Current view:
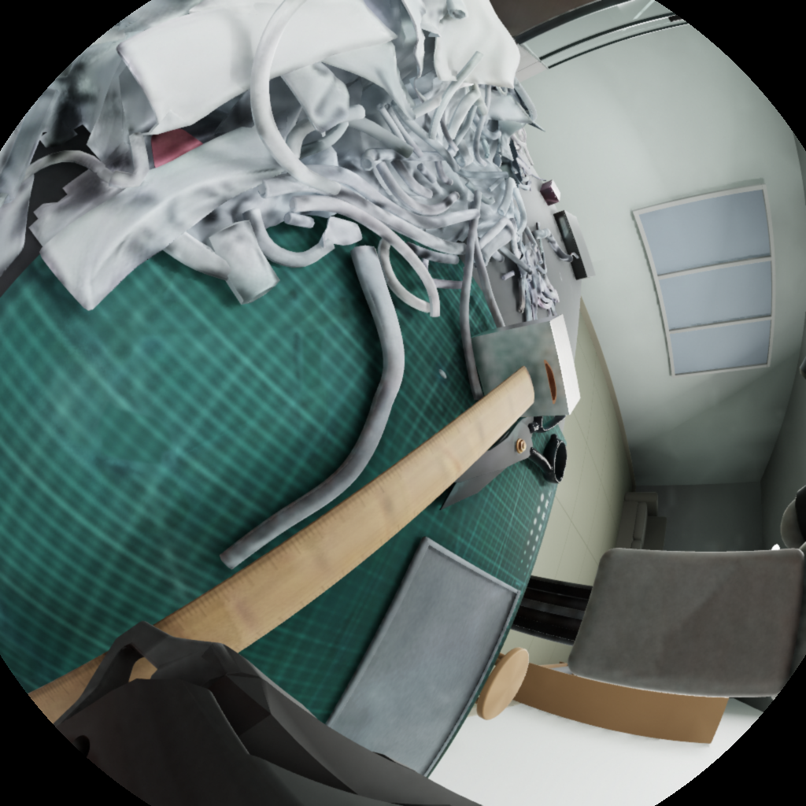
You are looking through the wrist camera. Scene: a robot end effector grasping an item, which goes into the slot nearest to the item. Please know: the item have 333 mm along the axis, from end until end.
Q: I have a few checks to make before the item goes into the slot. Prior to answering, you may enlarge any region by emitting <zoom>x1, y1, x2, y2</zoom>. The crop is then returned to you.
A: <zoom>450, 310, 600, 460</zoom>
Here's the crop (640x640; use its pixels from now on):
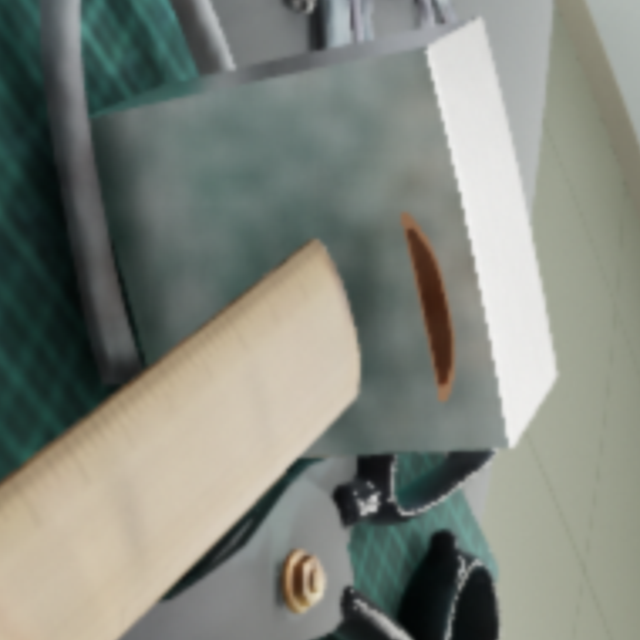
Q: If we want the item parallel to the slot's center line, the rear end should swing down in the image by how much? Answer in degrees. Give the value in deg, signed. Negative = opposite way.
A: -3.4
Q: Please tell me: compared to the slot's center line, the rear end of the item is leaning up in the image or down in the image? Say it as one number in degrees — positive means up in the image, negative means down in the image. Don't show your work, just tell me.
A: -3.4
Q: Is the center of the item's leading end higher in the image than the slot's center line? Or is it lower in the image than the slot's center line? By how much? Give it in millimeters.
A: higher, 1.4 mm
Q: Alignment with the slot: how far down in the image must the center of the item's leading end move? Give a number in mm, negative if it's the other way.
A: 1.4
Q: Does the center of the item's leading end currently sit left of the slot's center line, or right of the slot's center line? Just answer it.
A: left
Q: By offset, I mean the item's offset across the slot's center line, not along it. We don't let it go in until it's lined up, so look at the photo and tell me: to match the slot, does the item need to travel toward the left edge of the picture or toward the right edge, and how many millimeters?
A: Toward the right edge, 10.1 mm
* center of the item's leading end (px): (342, 317)
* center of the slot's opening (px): (435, 307)
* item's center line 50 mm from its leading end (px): (187, 460)
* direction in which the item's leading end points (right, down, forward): [0.68, -0.41, 0.60]
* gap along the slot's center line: 18.5 mm
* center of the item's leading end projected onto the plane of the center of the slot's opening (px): (381, 281)
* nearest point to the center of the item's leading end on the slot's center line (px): (399, 345)
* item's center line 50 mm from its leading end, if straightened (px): (200, 445)
